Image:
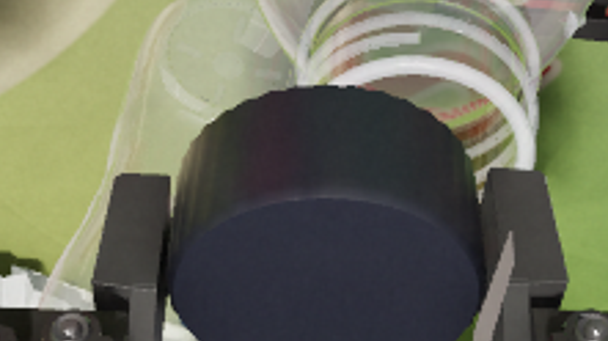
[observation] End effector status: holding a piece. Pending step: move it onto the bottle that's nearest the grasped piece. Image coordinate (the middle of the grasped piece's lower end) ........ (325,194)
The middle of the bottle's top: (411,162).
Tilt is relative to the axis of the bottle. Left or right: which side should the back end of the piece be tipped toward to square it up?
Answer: Left
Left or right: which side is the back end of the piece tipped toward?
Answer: Right
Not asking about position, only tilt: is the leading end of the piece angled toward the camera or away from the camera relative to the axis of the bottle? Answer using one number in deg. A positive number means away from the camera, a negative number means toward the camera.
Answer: -6
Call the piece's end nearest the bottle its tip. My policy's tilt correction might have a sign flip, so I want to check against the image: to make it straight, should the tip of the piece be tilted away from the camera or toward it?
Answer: The tip should be tilted away from the camera.
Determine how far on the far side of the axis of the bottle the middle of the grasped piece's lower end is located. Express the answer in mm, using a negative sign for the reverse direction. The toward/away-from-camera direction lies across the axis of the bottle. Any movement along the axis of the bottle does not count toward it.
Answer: 0.8
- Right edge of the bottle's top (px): (533,173)
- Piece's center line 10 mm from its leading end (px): (325,251)
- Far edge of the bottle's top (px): (400,247)
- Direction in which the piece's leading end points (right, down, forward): [0.02, -0.76, 0.65]
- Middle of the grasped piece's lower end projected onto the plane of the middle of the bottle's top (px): (330,158)
